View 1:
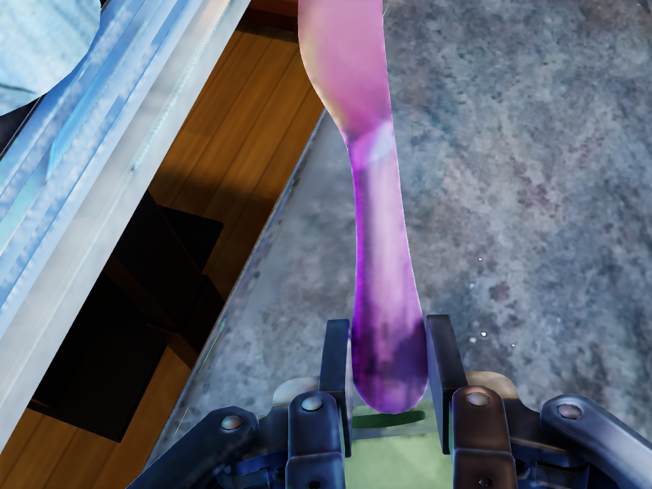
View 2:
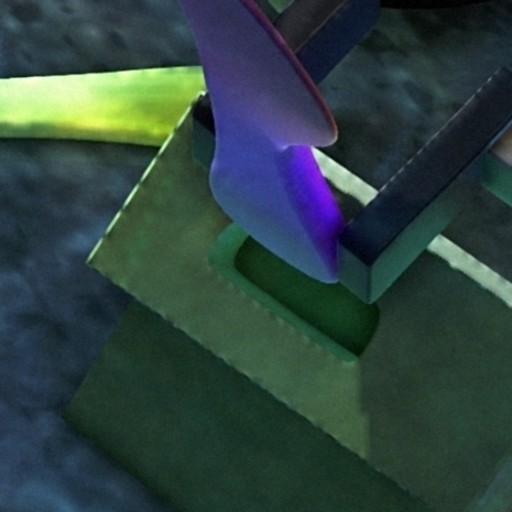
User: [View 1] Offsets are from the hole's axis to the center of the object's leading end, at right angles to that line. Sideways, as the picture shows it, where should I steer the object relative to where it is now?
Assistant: Further left

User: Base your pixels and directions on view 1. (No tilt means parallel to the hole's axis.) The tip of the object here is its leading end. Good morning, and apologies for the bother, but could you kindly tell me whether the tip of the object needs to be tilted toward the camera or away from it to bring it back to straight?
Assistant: Toward

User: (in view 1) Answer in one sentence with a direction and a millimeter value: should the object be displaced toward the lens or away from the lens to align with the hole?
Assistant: It should be displaced 5.1 mm away from the lens.

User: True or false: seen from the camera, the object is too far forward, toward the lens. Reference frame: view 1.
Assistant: True
